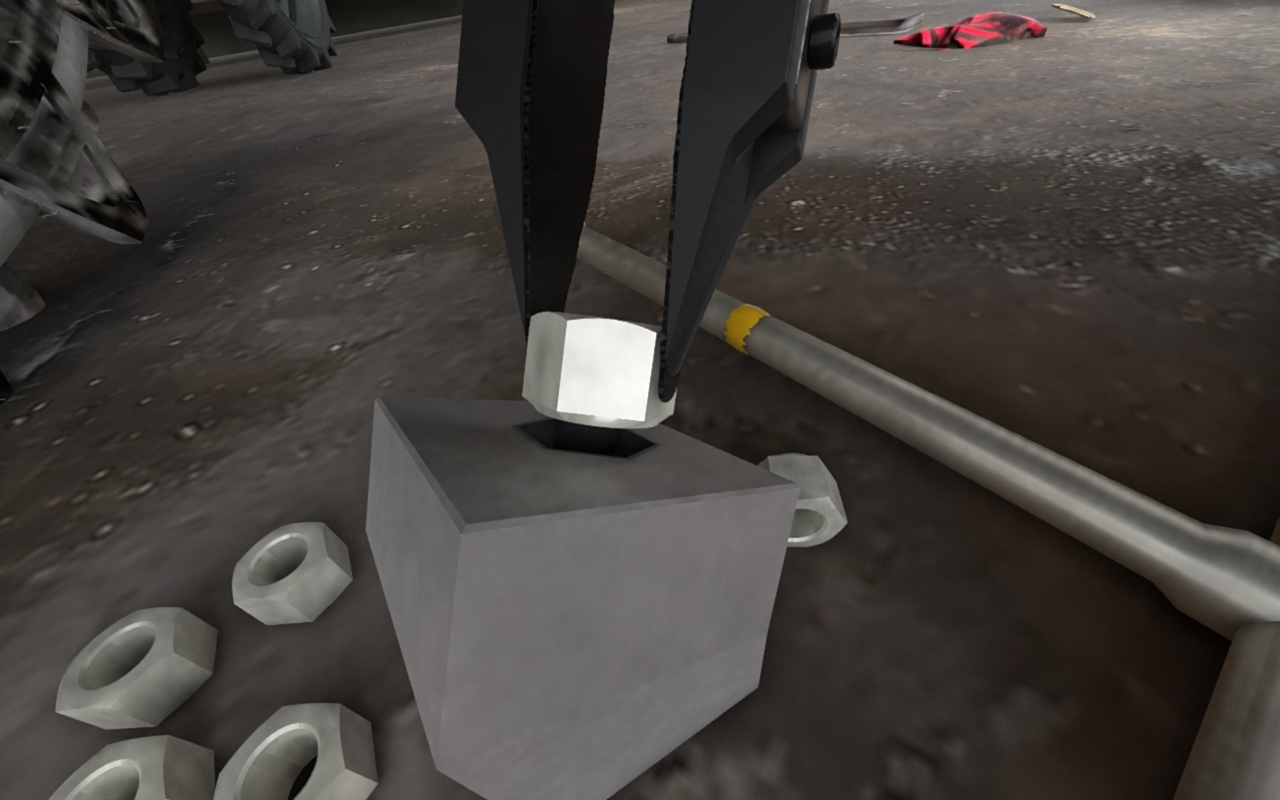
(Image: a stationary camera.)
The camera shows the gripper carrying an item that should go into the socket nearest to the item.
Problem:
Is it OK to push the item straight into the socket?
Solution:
No. Tilt the item's rear end 3° to the near side, pivoting on its leading end. Move the item 1 mm left and 8 mm to the far side. Then guide it straight in.
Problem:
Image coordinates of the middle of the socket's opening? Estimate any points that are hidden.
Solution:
(587, 435)
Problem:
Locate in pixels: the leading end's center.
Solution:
(597, 414)
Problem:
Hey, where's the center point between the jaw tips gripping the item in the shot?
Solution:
(598, 387)
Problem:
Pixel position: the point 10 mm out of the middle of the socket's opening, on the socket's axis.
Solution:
(596, 377)
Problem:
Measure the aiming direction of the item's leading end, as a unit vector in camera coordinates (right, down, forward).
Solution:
[-0.13, 0.98, 0.12]
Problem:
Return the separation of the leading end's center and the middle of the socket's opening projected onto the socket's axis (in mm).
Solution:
6
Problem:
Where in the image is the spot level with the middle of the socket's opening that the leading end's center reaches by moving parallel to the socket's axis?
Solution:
(592, 450)
